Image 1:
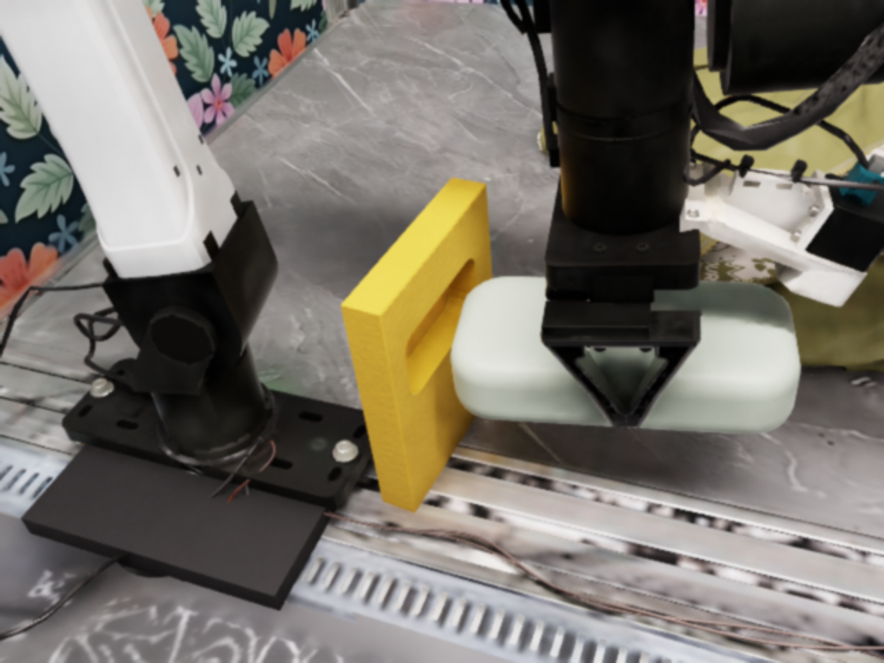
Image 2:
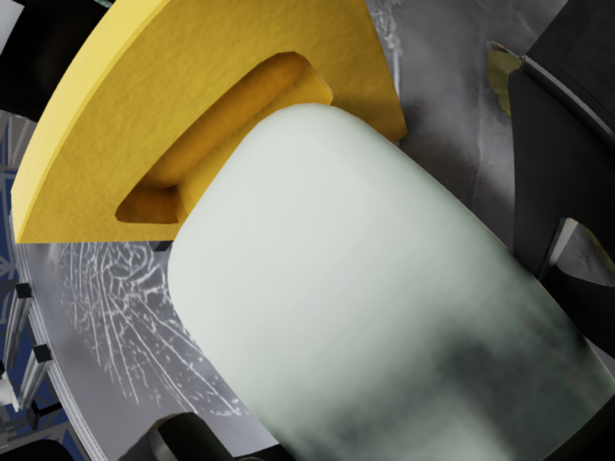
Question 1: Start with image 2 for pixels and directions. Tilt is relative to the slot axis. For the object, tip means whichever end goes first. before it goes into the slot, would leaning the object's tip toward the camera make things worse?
no

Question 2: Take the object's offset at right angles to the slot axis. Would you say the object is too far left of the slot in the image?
No

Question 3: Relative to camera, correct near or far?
Near

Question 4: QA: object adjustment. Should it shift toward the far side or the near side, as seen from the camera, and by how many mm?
Near side, 8.5 mm

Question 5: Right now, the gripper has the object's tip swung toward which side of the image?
Left
